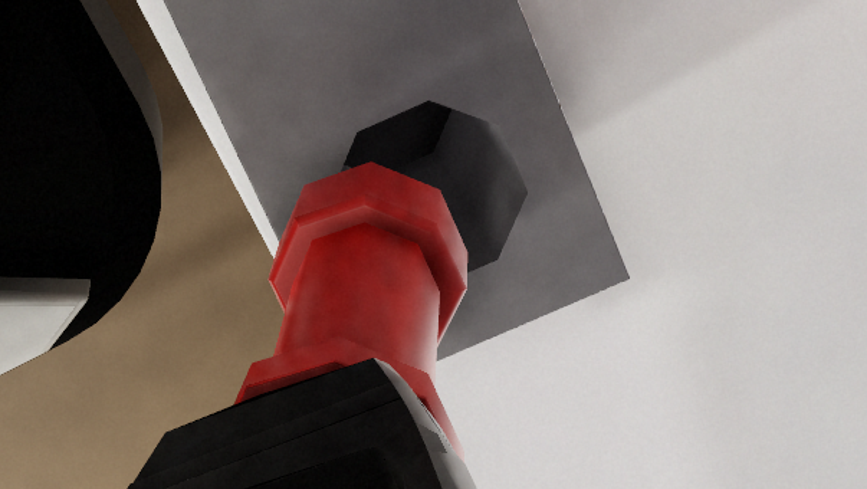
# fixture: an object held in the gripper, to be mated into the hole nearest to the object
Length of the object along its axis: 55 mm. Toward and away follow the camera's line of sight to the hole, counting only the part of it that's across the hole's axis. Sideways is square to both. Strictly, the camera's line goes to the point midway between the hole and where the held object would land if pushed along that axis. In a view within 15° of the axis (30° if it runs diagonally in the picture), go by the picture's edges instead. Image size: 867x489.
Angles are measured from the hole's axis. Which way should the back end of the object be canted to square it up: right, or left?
It should be canted right.
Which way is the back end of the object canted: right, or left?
It's canted left.
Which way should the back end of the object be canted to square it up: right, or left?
It should be canted right.
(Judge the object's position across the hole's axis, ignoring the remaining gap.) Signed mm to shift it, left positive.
-7.9 mm
